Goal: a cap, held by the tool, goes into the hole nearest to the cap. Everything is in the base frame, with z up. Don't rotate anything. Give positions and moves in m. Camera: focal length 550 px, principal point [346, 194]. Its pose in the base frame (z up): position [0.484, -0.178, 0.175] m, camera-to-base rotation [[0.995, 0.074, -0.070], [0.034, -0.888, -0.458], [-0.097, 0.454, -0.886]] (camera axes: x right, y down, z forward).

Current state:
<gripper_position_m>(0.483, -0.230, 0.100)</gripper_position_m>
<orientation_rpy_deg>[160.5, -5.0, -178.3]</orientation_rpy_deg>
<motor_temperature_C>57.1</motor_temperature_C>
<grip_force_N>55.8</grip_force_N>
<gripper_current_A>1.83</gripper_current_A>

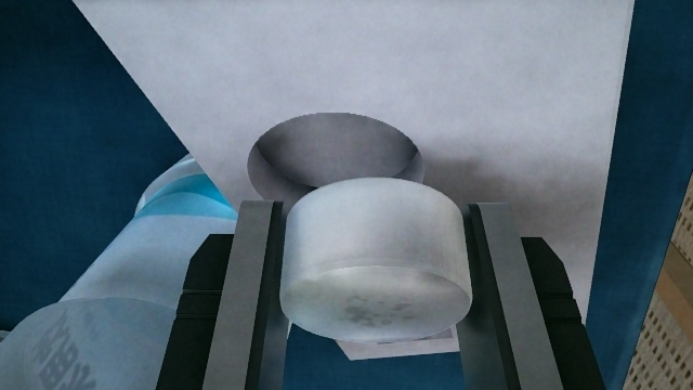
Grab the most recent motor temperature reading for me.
57.1 C
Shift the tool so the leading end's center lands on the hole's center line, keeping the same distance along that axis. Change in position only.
(-0.007, 0.000, 0.001)
